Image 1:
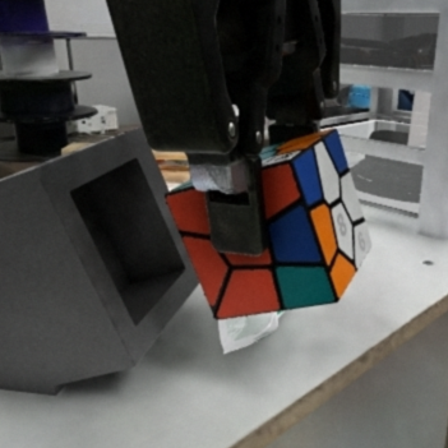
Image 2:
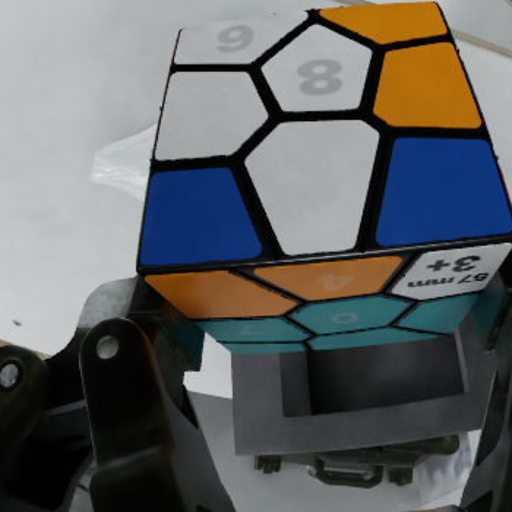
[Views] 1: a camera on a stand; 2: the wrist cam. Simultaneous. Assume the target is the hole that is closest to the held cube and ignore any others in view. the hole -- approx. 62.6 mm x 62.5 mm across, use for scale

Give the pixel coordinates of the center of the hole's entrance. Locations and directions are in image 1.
[136, 236]
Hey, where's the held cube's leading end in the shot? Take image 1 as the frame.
[221, 235]
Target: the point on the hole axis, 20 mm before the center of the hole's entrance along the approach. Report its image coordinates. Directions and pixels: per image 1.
[174, 224]
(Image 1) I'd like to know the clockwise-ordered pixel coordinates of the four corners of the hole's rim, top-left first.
[68, 191], [136, 157], [186, 269], [135, 327]
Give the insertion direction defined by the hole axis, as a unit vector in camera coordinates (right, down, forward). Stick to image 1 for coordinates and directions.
[-0.93, 0.25, 0.26]
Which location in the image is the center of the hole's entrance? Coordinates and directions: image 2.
[363, 318]
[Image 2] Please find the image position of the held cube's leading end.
[333, 246]
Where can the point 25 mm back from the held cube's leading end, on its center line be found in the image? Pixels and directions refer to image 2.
[327, 200]
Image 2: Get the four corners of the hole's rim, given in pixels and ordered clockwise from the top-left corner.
[273, 253], [436, 220], [469, 392], [283, 417]
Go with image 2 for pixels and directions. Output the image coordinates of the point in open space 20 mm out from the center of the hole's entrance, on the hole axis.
[351, 302]
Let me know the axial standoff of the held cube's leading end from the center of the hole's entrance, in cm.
3.94 cm
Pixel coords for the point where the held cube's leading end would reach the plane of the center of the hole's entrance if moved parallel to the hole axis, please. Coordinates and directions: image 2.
[359, 289]
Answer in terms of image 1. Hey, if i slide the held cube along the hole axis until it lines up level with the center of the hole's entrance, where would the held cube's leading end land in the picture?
[145, 256]
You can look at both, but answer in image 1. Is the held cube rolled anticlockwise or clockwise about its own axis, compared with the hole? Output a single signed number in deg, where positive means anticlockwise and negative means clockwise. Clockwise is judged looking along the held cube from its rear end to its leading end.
-1.3
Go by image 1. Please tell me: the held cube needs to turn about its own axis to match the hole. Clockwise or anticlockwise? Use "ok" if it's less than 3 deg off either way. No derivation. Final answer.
ok
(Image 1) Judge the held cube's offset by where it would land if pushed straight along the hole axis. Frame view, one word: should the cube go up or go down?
up
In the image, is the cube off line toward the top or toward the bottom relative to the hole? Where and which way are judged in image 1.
Toward the bottom
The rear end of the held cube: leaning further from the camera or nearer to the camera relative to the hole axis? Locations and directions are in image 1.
nearer
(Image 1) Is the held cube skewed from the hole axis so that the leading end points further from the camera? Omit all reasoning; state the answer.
yes
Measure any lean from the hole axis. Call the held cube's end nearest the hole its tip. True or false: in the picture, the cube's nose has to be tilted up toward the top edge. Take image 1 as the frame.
False
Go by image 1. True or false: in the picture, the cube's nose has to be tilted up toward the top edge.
False
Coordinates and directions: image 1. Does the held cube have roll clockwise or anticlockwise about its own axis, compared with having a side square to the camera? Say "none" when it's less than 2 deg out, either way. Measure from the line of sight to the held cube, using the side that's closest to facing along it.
anticlockwise
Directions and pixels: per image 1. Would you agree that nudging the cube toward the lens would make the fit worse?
No
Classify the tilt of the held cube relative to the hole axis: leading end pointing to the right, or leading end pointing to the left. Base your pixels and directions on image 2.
left
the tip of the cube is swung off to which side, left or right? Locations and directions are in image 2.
left
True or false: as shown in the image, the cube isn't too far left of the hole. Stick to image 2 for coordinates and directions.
False
